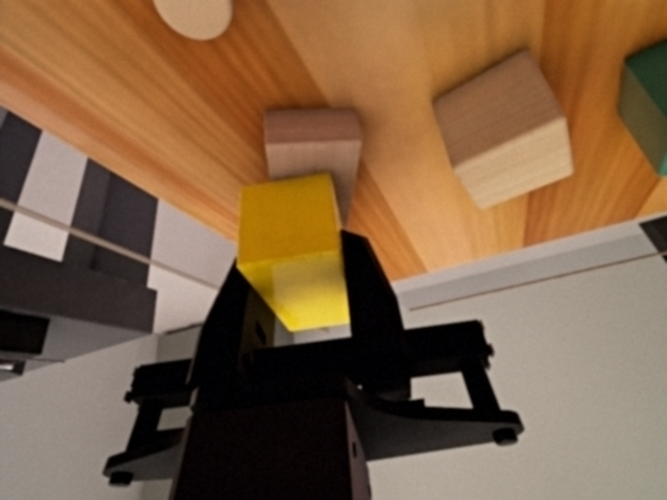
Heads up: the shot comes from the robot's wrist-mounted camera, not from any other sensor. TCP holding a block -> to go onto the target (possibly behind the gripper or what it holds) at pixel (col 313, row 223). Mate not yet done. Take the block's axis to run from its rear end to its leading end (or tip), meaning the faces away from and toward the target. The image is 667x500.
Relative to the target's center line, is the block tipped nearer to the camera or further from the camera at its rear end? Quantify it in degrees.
Nearer, 4 degrees

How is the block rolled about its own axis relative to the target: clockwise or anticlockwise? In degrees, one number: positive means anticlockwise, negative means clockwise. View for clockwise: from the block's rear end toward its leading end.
11

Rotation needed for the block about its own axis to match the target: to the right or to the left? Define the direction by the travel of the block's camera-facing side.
Right

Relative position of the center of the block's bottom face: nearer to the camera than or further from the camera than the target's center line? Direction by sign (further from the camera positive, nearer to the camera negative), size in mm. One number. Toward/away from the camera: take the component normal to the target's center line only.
-0.5

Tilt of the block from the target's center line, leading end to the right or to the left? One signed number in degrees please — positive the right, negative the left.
1

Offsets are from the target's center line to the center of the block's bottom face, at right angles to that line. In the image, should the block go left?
No

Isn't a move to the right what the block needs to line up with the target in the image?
Yes

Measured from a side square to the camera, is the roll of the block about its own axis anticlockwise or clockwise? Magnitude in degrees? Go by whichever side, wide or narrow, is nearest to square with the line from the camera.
Anticlockwise, 10 degrees

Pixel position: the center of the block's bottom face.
[304, 230]

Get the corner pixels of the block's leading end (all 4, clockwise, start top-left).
[239, 185], [329, 170], [349, 260], [287, 270]

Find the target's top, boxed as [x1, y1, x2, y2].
[263, 141, 364, 270]

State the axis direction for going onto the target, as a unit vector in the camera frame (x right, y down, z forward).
[-0.11, -0.89, 0.44]

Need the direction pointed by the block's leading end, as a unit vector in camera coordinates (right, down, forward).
[-0.10, -0.86, 0.51]

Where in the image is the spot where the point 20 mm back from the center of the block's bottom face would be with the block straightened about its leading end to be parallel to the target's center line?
[308, 276]

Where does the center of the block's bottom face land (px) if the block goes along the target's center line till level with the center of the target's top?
[303, 223]

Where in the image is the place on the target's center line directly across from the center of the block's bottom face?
[313, 229]

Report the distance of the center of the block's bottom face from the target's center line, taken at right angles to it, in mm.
3.8 mm
